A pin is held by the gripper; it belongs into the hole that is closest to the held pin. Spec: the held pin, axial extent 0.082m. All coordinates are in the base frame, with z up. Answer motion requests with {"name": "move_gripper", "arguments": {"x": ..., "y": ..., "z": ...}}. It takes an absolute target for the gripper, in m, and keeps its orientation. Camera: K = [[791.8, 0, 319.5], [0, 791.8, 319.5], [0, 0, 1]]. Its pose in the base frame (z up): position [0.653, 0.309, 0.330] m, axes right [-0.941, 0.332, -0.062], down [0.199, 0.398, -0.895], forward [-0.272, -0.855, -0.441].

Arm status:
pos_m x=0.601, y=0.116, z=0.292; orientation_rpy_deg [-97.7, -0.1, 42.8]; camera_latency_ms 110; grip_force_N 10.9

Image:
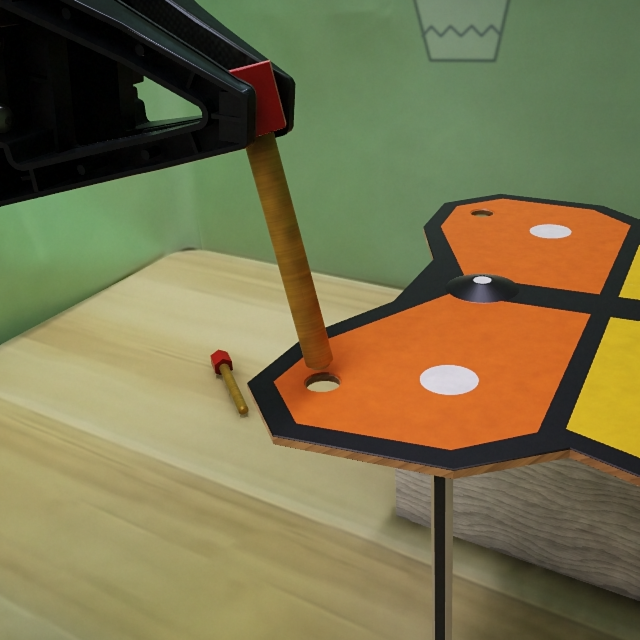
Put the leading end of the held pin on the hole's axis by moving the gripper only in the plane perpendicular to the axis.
{"name": "move_gripper", "arguments": {"x": 0.601, "y": 0.118, "z": 0.292}}
